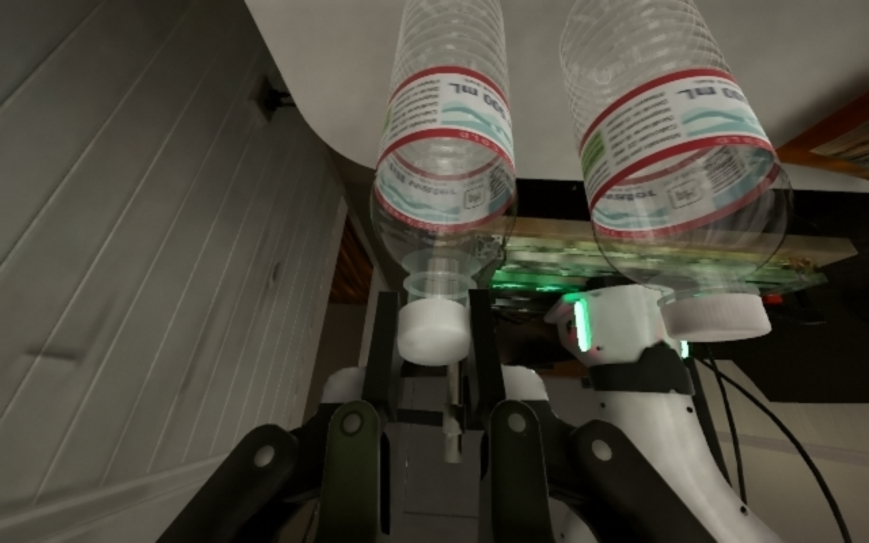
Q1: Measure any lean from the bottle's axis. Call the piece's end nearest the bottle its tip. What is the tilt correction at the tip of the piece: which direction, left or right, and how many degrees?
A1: Right, 3°
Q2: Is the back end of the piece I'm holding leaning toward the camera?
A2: Yes.
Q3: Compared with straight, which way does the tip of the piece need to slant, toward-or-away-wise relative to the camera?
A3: Toward the camera
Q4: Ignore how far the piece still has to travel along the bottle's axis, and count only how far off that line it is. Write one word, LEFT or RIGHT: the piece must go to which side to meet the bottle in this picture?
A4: RIGHT
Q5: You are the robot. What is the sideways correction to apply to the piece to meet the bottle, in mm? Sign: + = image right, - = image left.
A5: +1.6 mm
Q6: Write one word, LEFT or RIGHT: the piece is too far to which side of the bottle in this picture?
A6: LEFT
